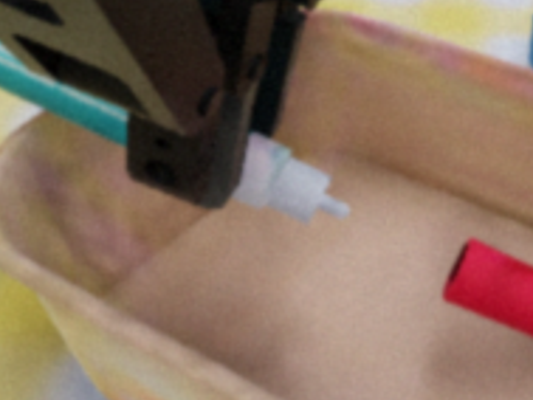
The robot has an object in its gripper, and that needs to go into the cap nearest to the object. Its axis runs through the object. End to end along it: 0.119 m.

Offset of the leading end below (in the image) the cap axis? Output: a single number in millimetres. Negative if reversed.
-1
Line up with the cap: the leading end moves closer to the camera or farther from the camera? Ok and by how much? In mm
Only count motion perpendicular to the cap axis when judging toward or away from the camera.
Unclear from this view: somewhere between 13 mm closer and 8 mm farther. A closer look or another angle would help.
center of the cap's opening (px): (456, 268)
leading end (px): (349, 214)
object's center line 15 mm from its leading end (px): (289, 185)
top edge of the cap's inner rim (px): (468, 241)
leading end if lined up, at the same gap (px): (347, 218)
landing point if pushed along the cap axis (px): (458, 264)
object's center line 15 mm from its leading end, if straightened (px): (289, 187)
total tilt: 2°
